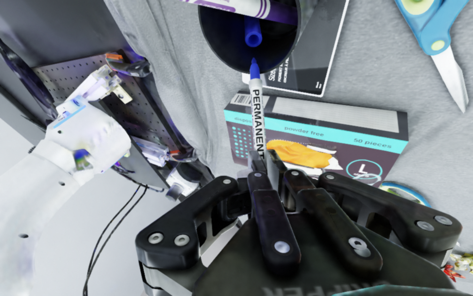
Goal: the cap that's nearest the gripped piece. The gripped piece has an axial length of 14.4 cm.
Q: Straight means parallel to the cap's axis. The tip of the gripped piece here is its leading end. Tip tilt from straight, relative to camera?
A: 18° toward the camera.

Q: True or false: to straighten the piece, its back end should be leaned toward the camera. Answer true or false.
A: true

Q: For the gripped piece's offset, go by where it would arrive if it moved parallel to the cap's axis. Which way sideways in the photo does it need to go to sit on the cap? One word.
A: right

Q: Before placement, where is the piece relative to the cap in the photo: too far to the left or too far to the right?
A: It's too far to the left.

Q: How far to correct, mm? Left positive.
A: -1.5 mm
